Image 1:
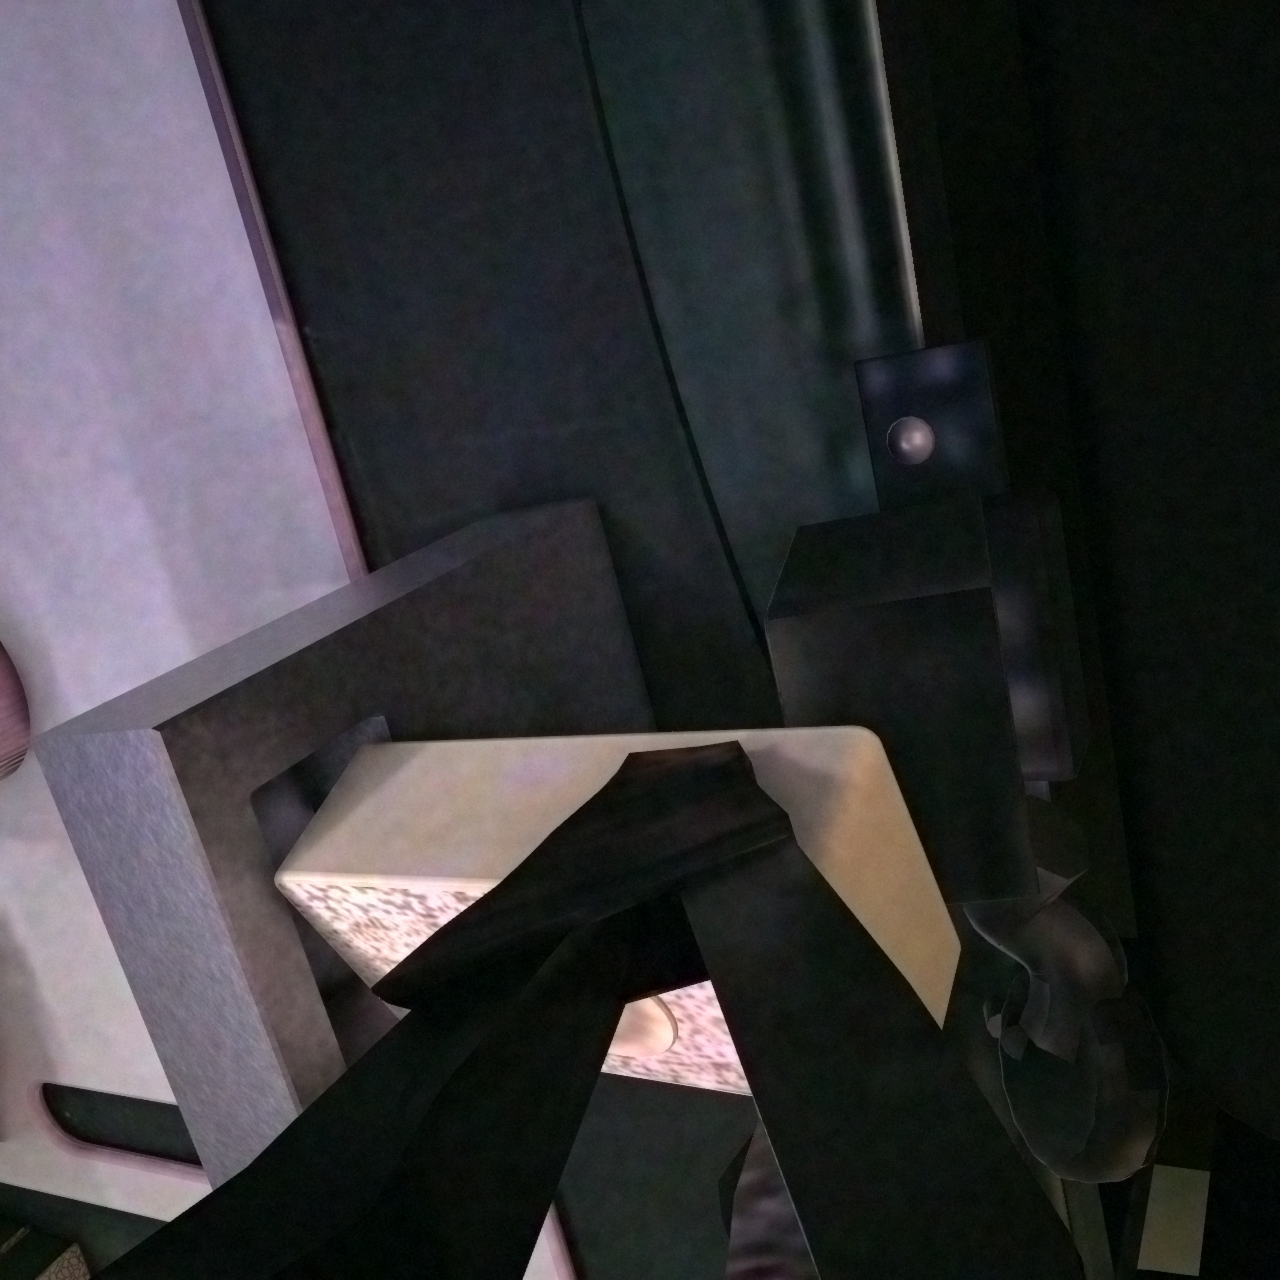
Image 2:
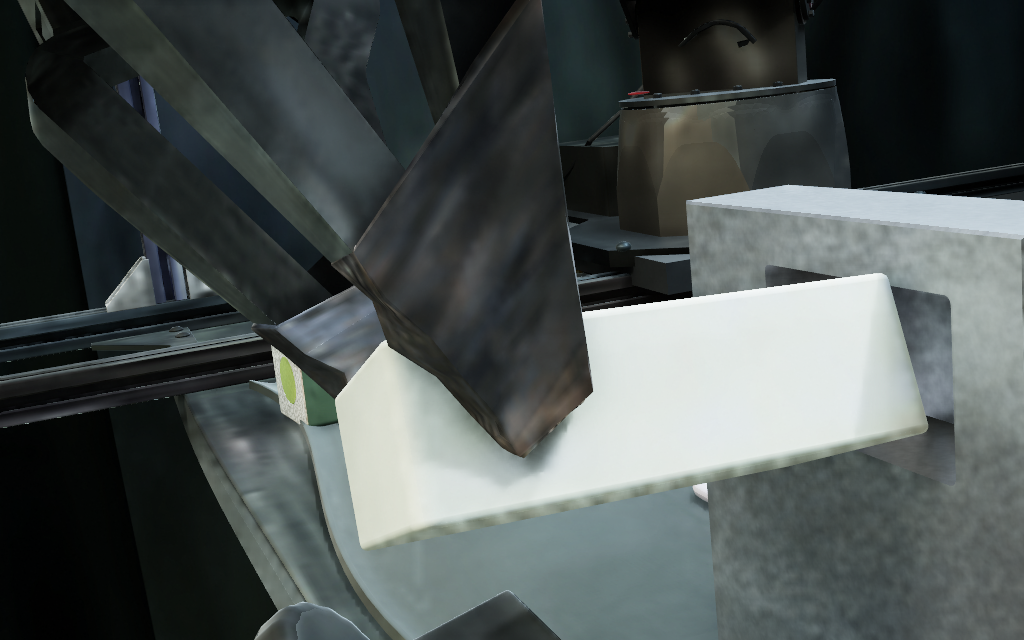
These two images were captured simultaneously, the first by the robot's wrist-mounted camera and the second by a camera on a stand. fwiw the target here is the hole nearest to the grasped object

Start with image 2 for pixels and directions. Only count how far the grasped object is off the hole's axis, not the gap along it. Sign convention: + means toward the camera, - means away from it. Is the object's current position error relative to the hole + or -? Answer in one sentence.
The error is -.
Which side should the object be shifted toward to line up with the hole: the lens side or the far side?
the lens side
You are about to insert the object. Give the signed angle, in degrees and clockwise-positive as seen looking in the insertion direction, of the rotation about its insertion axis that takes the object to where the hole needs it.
+22.9°
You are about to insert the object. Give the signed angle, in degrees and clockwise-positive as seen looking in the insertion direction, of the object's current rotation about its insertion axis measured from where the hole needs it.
-22.9°
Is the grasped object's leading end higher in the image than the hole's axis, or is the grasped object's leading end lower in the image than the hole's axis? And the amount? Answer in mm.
Lower, 1 mm
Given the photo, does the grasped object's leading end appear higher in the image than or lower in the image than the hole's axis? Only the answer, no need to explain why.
Lower
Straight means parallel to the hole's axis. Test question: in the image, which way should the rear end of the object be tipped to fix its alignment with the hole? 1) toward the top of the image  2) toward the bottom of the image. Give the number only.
2
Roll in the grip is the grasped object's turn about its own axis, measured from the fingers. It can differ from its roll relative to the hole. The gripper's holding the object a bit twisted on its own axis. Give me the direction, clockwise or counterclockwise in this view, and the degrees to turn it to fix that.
Clockwise, 8.0°
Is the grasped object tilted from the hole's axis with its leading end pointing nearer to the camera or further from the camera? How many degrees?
Further, 0.8°
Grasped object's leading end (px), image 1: [388, 895]
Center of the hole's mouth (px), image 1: [367, 890]
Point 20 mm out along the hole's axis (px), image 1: [493, 891]
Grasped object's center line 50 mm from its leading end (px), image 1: [727, 912]
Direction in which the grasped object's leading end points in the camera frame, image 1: [-0.84, 0.07, 0.54]
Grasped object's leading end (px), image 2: [836, 376]
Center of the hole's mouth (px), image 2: [851, 365]
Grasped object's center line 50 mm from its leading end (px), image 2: [517, 430]
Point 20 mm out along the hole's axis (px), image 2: [733, 392]
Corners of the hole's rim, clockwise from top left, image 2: [764, 263], [950, 296], [956, 488], [774, 419]
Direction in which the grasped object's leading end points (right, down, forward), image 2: [0.92, -0.12, 0.37]
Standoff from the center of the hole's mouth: 2 mm
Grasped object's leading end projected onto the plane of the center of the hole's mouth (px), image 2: [844, 374]
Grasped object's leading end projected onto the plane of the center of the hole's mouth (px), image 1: [379, 895]
